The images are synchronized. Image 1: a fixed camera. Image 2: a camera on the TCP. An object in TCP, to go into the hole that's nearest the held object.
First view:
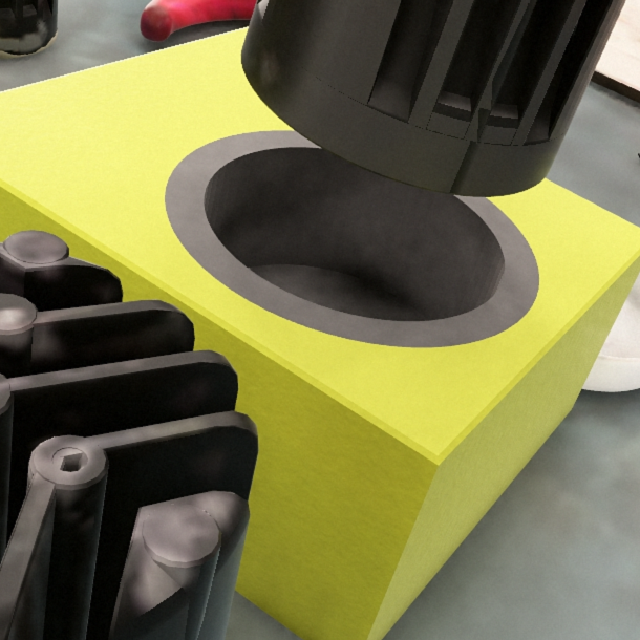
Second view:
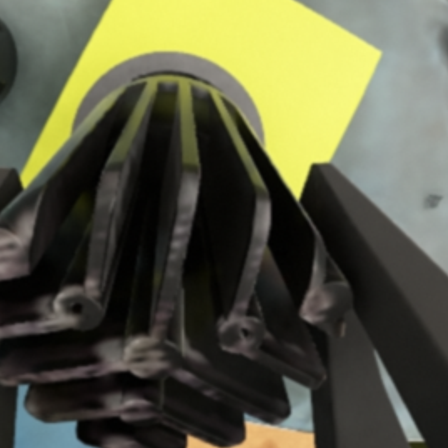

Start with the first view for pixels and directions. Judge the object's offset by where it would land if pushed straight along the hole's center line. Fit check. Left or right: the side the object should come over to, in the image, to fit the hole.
Left

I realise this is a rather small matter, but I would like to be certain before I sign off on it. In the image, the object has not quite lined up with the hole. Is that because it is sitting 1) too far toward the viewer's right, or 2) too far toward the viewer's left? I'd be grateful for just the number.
1

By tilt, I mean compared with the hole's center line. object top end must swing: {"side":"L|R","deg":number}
{"side":"L","deg":4}

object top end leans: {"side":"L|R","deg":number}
{"side":"R","deg":4}

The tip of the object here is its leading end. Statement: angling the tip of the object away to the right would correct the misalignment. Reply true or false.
true
